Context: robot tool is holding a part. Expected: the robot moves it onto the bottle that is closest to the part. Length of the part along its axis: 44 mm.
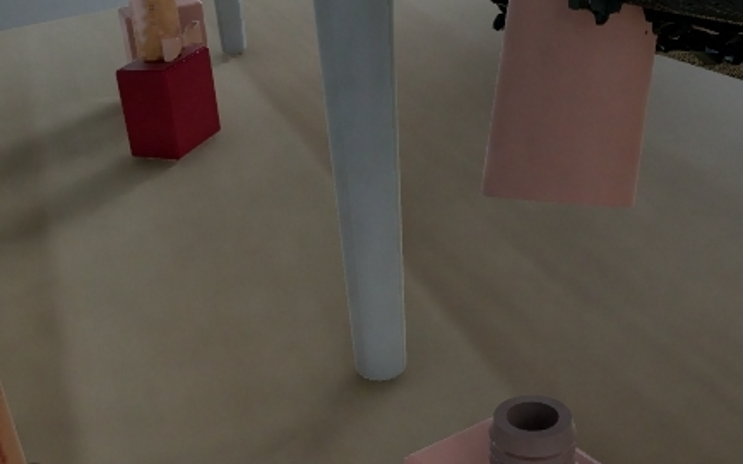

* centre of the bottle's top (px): x=532, y=416
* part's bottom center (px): x=555, y=201
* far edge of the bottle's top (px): x=533, y=394
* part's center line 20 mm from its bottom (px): x=580, y=23
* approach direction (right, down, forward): [0.16, 0.84, 0.52]
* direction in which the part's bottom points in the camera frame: [-0.07, 0.98, 0.20]
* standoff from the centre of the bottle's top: 30 mm
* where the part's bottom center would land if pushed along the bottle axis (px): x=550, y=412

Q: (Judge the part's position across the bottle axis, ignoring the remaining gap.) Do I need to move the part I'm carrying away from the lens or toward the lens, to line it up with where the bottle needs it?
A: I need to move it toward the lens.

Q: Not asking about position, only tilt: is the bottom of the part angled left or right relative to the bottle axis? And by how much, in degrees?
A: left, 7°

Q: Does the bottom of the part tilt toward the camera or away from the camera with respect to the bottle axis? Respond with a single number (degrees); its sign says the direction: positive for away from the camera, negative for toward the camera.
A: -23
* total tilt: 24°
